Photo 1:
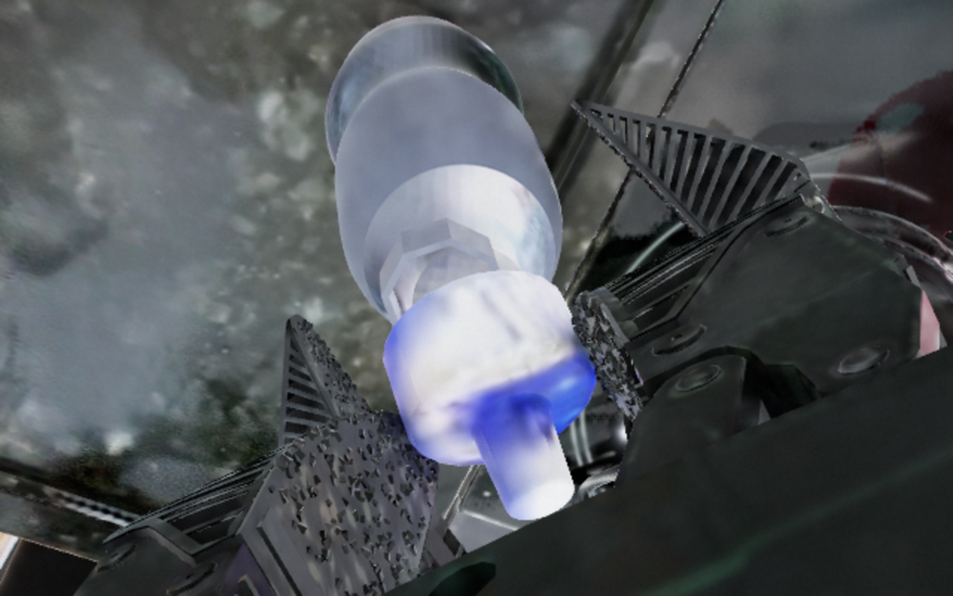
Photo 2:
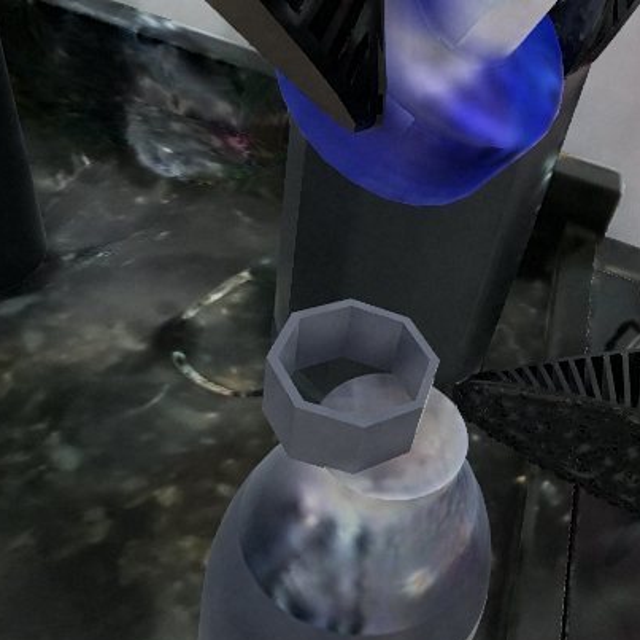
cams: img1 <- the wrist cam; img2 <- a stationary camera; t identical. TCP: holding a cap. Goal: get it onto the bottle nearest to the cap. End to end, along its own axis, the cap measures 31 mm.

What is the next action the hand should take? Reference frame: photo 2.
Swing the cap's back end 20 degrees left and 23 degrees to the far side, pivoting on its leading end. Shift the cap 1.5 mm right and 9.9 mm to the near side. Then guide it straight on.
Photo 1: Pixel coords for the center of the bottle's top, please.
(446, 299)
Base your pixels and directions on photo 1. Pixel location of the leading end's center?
(474, 334)
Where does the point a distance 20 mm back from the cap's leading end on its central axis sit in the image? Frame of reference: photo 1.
(516, 438)
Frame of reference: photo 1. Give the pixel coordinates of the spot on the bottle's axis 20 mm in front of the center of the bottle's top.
(455, 343)
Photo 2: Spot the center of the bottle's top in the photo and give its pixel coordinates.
(357, 358)
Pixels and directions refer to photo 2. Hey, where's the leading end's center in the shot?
(396, 92)
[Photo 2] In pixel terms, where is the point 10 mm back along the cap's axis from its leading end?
(436, 48)
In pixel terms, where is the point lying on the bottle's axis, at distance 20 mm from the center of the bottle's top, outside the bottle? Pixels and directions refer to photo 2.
(377, 257)
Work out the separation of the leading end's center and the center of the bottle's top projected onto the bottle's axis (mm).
38.0
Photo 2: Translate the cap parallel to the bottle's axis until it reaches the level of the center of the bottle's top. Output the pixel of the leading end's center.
(356, 309)
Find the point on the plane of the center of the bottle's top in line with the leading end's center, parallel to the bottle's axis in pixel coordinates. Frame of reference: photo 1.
(453, 250)
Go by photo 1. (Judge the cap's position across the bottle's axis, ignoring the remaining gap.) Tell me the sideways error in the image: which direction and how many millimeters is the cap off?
Right, 3.5 mm
